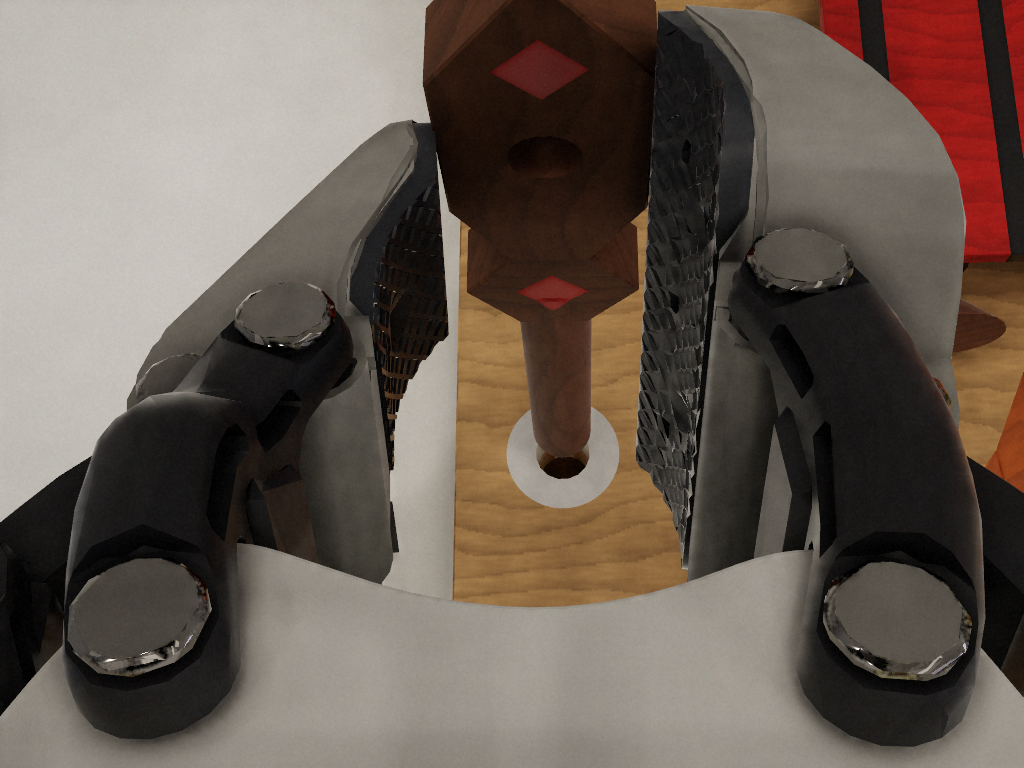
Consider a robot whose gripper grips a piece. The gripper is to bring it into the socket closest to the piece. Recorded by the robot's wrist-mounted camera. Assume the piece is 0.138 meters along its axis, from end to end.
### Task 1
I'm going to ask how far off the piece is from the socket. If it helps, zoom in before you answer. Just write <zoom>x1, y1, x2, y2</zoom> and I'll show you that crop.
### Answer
<zoom>530, 360, 700, 530</zoom>
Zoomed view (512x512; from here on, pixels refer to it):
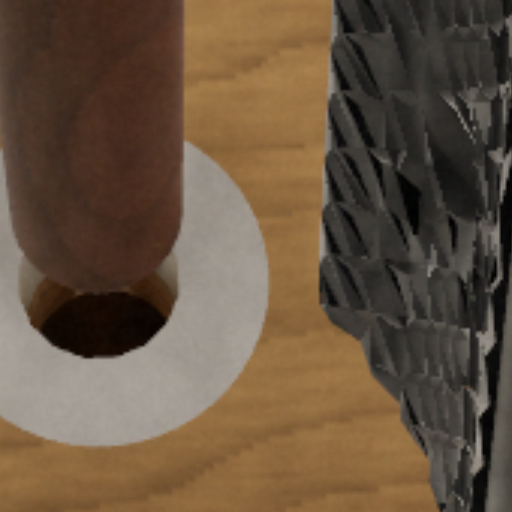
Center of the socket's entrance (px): x=98, y=280
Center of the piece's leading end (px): x=97, y=230
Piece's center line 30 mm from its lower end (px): x=87, y=55
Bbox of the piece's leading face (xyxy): [24, 161, 171, 300]
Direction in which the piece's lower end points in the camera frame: [0.06, 0.37, 0.93]
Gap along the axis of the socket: 22.9 mm
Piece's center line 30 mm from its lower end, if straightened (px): x=84, y=86
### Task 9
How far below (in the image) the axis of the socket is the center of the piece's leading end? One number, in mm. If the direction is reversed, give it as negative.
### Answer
2.8
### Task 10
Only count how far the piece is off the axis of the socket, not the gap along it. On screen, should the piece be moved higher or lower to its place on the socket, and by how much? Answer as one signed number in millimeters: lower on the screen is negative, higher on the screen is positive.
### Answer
+2.8 mm
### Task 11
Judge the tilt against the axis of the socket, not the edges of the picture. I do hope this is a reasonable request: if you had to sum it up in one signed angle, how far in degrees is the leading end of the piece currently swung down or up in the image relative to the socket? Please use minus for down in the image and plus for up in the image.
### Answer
-4°
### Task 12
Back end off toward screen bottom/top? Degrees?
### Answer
Toward screen top, 4°
